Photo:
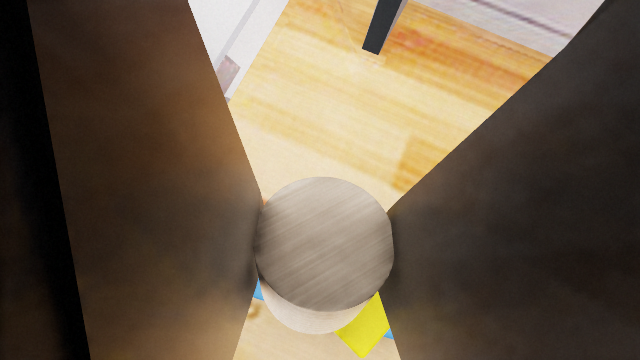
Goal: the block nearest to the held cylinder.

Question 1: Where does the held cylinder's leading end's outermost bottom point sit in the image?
(316, 334)

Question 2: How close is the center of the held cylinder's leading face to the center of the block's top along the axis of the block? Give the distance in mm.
Hard to tell from nearly end-on: roughly 2 to 14 mm. A side view would settle it.

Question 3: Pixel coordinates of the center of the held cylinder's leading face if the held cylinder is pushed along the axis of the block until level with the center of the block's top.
(314, 277)

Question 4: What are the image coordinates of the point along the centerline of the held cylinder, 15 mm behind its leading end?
(319, 258)

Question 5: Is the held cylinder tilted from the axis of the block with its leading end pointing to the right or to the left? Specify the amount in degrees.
2 degrees left

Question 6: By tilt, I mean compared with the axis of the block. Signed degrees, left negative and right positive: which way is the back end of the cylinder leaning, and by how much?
+2°

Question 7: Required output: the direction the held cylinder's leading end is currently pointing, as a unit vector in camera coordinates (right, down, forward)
[-0.08, 0.51, 0.86]

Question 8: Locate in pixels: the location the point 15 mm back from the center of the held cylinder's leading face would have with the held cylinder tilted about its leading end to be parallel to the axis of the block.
(317, 271)

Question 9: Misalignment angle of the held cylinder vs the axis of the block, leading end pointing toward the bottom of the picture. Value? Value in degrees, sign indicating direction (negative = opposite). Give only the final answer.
12

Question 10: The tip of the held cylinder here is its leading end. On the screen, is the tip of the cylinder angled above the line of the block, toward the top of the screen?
No

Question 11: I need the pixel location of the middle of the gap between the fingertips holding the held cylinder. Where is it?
(315, 235)

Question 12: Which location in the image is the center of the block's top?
(357, 277)

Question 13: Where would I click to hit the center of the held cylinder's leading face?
(315, 276)
